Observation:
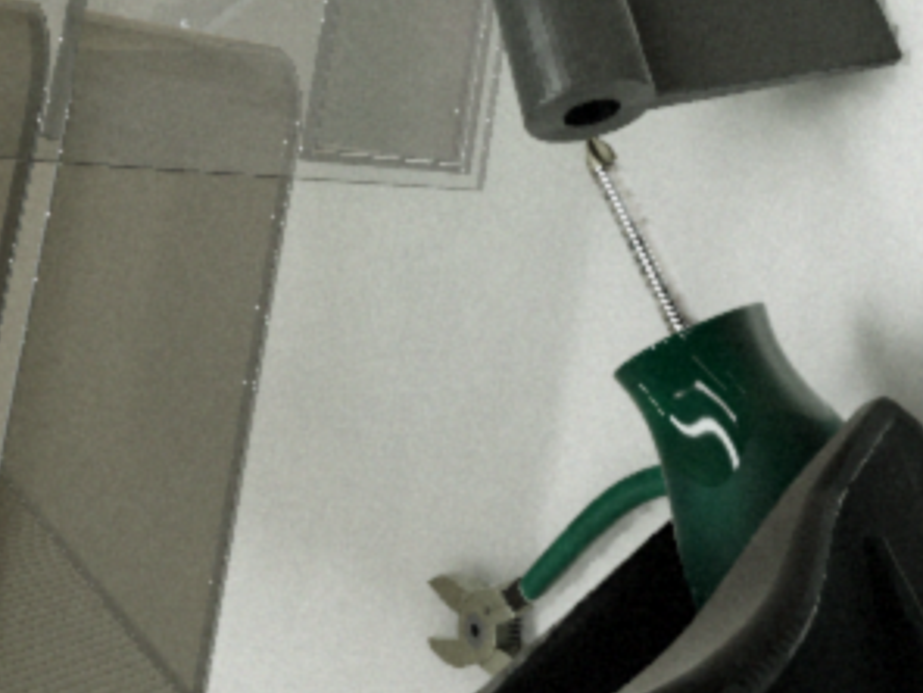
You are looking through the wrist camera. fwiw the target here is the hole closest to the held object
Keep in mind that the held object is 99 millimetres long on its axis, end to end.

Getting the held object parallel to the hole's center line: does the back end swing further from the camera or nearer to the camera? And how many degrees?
2 deg nearer
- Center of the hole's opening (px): (591, 113)
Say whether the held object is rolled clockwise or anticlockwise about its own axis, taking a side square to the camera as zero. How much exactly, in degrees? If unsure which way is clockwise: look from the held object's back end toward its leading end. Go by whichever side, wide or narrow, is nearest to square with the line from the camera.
Can't tell exactly from this view: somewhere between 54 deg clockwise and 9 deg clockwise. A closer look or another angle would help.
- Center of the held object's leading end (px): (590, 138)
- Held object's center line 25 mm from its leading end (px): (647, 256)
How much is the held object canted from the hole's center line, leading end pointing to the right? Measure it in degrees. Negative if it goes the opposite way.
-9
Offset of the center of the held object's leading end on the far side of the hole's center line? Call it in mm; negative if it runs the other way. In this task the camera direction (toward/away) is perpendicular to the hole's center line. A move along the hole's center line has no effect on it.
6.2
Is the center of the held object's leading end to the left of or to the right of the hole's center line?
Left
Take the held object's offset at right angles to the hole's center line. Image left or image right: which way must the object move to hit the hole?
Image right
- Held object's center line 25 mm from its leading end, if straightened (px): (625, 264)
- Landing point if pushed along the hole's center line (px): (587, 128)
